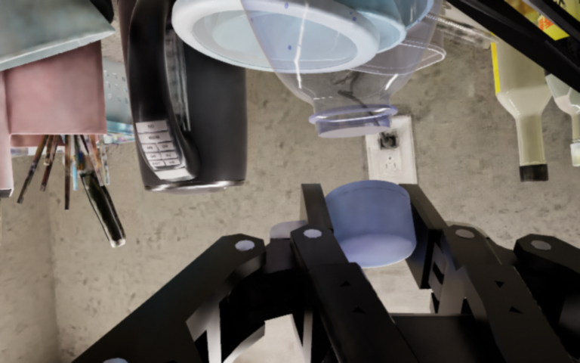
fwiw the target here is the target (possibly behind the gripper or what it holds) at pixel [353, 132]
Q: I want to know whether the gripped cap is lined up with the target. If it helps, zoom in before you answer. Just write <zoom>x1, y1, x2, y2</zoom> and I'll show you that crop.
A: <zoom>240, 120, 420, 300</zoom>
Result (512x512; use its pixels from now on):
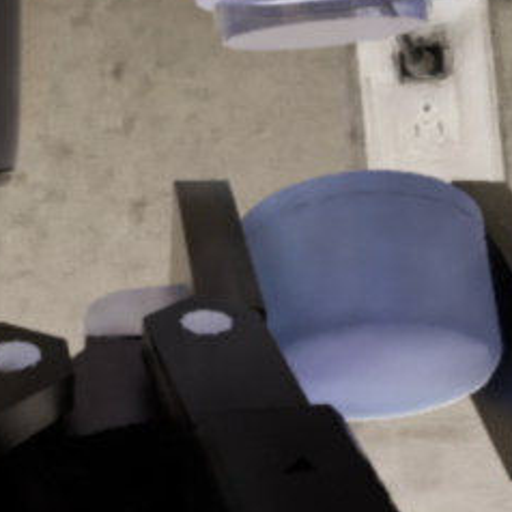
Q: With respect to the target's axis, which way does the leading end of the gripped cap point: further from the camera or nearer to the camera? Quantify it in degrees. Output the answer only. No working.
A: Further, 30 deg
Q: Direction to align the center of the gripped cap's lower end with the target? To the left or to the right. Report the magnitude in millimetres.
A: Left, 2 mm
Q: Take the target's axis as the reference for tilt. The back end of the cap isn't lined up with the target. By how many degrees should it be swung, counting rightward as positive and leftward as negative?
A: -2°
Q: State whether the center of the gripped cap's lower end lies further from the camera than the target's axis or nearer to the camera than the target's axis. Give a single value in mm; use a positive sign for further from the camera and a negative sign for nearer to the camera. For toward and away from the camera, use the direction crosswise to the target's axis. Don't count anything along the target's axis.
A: +1
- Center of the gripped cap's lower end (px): (355, 234)
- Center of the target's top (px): (323, 35)
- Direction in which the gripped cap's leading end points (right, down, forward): [-0.02, -0.85, 0.53]
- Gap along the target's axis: 25 mm
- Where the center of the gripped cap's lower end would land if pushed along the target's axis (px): (337, 34)
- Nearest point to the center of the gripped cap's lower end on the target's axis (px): (341, 236)
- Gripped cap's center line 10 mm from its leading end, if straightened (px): (363, 316)
